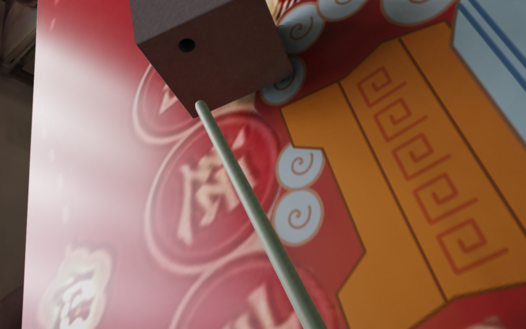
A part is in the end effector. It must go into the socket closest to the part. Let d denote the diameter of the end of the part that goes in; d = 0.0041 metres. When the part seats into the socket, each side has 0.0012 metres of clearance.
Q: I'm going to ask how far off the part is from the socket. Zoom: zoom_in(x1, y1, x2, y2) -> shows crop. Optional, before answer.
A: zoom_in(80, 0, 290, 210)
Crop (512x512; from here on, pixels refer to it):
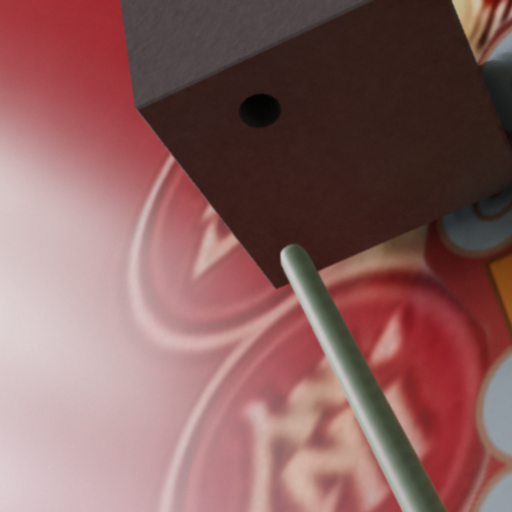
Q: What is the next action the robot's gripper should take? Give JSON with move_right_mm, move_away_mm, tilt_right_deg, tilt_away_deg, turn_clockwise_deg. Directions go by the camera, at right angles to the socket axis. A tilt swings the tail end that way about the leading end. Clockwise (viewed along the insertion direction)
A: {"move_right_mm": 0.4, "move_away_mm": 3.5, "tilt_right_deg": -10, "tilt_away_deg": 0, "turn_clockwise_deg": 0}
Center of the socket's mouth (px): (260, 111)
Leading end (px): (290, 250)
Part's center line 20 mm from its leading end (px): (343, 354)
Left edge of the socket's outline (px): (239, 115)
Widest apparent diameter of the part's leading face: 27 px
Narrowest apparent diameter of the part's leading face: 18 px
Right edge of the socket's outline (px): (281, 106)
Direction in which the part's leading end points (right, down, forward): [-0.42, -0.73, 0.54]
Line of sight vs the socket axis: 39°
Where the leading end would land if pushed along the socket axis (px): (253, 93)
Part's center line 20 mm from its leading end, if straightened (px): (316, 362)
